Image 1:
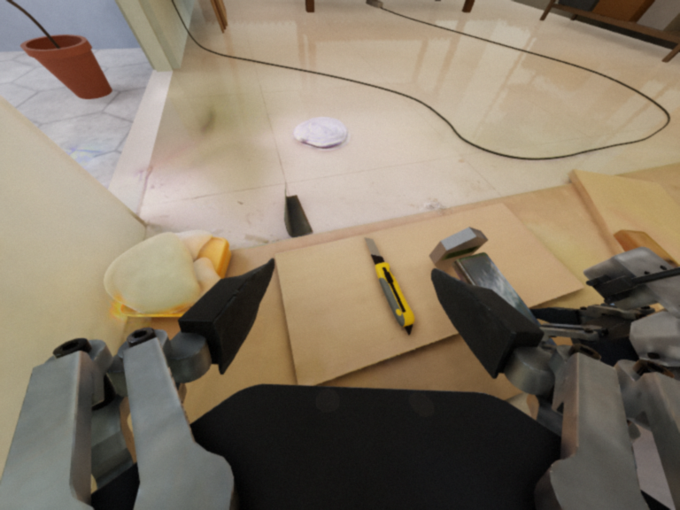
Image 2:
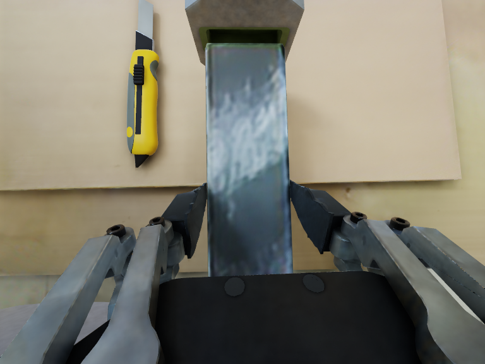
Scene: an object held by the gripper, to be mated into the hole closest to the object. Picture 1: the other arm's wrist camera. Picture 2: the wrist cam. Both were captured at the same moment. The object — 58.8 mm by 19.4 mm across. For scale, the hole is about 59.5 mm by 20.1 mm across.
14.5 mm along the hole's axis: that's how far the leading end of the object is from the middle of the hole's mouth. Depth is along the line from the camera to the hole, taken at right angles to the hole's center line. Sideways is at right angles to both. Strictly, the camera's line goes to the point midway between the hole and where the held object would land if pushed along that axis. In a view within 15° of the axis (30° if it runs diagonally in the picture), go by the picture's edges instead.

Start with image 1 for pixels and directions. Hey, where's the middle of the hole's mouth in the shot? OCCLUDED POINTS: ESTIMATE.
[460, 252]
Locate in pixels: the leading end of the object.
[467, 257]
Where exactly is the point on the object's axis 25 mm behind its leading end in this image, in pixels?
[476, 270]
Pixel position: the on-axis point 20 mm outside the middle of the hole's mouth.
[467, 262]
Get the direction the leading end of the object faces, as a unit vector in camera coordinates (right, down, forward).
[-0.30, -0.83, 0.48]
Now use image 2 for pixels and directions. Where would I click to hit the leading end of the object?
[244, 51]
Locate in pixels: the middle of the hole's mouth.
[244, 41]
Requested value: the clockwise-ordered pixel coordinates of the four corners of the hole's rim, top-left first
[205, 29], [283, 29], [277, 51], [209, 51]
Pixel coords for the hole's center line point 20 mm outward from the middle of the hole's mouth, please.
[244, 64]
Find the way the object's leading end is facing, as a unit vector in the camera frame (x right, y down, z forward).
[-0.02, -1.00, 0.05]
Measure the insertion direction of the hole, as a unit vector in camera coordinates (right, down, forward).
[-0.02, -1.00, 0.07]
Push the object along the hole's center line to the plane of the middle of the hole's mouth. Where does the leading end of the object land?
[244, 33]
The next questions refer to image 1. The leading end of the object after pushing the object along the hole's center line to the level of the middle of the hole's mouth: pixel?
[462, 250]
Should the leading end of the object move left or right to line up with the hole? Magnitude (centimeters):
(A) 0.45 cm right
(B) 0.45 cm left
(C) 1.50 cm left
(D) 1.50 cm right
B
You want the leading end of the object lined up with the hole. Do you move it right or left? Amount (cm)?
0.45 cm left
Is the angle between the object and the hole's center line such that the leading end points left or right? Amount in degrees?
0°
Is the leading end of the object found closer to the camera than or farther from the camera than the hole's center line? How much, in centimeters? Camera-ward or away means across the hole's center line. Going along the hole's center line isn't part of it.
0.49 cm closer
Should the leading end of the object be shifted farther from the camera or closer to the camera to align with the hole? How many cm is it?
0.49 cm farther
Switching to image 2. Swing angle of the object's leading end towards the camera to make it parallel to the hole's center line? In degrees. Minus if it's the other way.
-1
